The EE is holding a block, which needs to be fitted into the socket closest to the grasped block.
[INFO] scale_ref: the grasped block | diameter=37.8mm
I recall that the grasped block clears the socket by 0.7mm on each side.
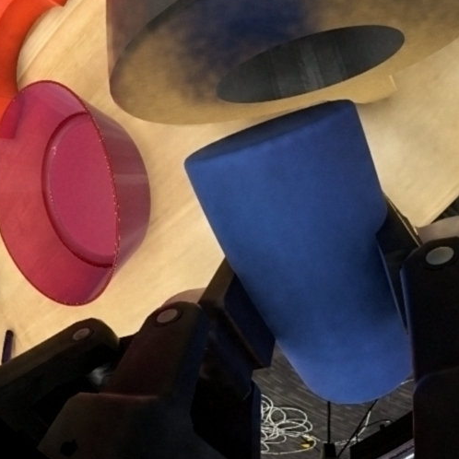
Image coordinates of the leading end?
(266,127)
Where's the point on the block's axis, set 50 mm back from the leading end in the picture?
(336,303)
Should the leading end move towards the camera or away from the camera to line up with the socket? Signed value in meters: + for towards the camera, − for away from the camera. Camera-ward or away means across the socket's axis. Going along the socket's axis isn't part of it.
0.004
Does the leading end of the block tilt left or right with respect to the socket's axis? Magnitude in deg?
Left, 3.7°
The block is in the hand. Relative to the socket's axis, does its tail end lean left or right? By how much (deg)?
Right, 3.7°
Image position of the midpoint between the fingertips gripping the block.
(321,239)
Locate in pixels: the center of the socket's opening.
(312,71)
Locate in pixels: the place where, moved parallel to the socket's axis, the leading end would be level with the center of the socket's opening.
(257,92)
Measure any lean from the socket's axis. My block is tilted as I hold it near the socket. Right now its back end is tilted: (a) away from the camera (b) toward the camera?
a
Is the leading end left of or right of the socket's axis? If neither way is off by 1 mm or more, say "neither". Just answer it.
Left
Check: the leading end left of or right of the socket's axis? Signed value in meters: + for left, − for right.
0.012
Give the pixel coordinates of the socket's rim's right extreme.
(400,48)
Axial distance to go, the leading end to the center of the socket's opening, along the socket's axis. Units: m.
0.008 m
